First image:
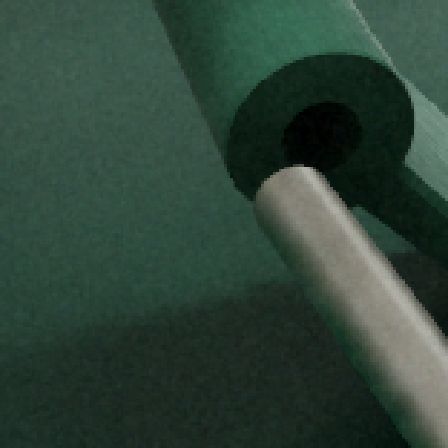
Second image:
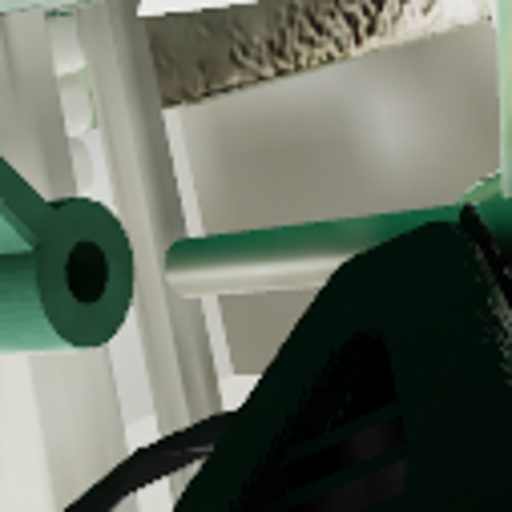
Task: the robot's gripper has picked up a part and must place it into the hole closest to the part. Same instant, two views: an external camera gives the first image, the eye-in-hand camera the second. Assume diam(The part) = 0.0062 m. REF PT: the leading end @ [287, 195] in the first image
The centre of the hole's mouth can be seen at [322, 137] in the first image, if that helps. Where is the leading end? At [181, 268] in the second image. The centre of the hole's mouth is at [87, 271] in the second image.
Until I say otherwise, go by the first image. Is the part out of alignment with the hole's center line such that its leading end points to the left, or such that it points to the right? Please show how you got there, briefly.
Leading end at [287, 195]
20 mm back along its center line: [400, 351]
If it were straight, that would be at [363, 353]
The difference has a component of 32.9 px to the right
At about 14.76 px/mm, that's 32.9 / 14.76 = 2.2 mm
Its tail end leans asin(2.2 / 20) = 6° that way, so its leading end points to the left
Answer: left
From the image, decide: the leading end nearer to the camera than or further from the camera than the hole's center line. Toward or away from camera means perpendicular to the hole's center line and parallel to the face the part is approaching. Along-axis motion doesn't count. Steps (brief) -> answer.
The first image: leading end at [287, 195], hole at [322, 137]
The second image: leading end at [181, 268], hole at [87, 271]
Let g be the gap along the axis, d the offset away from the first image's camera, and s the offset to the right in the first image
s ≈ -4.6 mm
In the first image it looks 2.6 mm out along the axis: 0.58 g + 0.81 d + 0.02 s = 2.6
In the second image it looks 10.7 mm out along the axis: 0.71 g - 0.37 d - 0.6 s = 10.7
Solving: g = 9.4 mm, d = -3.4 mm
Answer: nearer
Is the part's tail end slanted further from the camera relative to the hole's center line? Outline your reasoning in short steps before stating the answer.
If it were straight, the part would be seen about 37° from end-on
It's seen about 42° from end-on
Its tail end leans 42 - 37 = 5° further from the camera, so its leading end points nearer to the camera
Answer: yes
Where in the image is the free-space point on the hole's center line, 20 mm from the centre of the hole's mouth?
[397, 276]
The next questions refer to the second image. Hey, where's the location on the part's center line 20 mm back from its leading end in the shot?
[306, 255]
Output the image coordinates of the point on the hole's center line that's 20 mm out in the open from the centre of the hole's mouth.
[220, 259]
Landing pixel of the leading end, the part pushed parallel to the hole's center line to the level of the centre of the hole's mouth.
[121, 273]
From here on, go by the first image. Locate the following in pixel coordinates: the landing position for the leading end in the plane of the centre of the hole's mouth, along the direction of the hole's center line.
[256, 133]
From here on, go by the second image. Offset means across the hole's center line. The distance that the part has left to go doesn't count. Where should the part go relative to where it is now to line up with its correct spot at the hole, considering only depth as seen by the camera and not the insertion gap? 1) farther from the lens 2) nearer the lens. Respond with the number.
2
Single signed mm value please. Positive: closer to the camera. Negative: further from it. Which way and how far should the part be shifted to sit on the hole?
5.7
